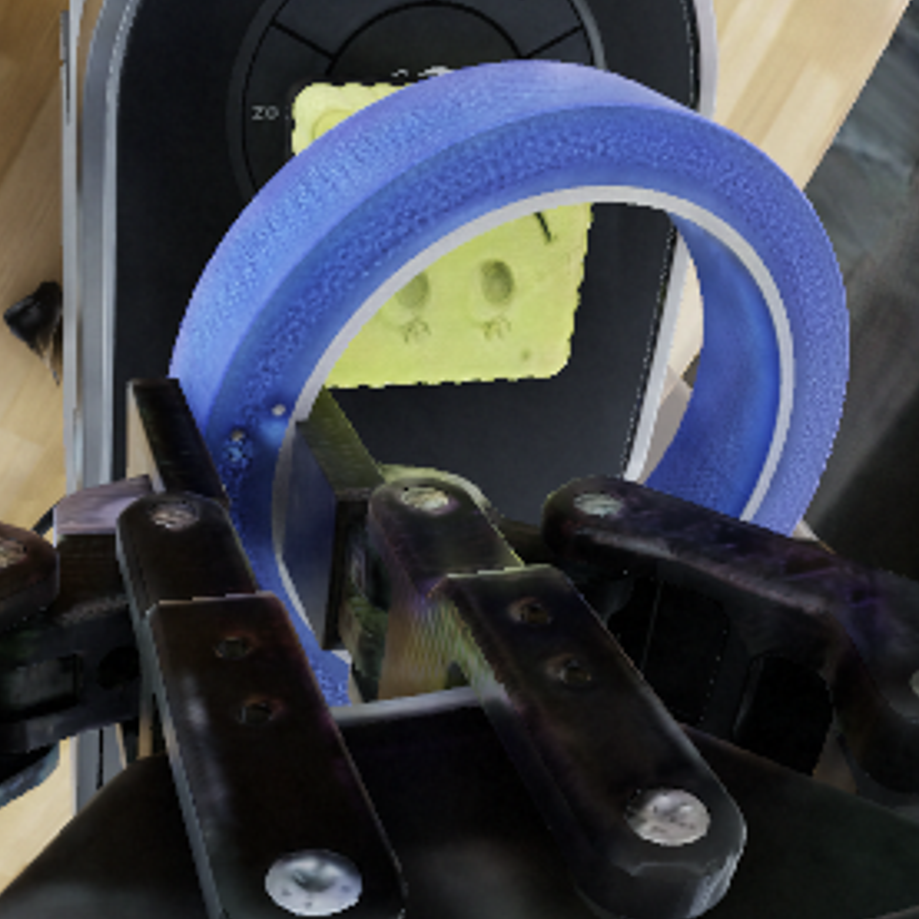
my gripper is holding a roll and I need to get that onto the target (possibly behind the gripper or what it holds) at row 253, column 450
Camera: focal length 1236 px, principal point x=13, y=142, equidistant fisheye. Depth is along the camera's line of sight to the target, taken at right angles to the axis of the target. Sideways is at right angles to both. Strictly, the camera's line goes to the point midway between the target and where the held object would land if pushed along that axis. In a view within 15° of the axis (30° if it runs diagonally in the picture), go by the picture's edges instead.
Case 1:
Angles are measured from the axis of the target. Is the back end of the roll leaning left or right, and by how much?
Right, 4°
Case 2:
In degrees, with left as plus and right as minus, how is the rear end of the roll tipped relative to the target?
-4°
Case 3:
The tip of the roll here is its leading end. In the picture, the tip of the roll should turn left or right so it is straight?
right
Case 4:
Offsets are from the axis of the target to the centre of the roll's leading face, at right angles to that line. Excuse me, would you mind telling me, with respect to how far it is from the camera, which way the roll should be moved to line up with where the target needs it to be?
Nearer the camera
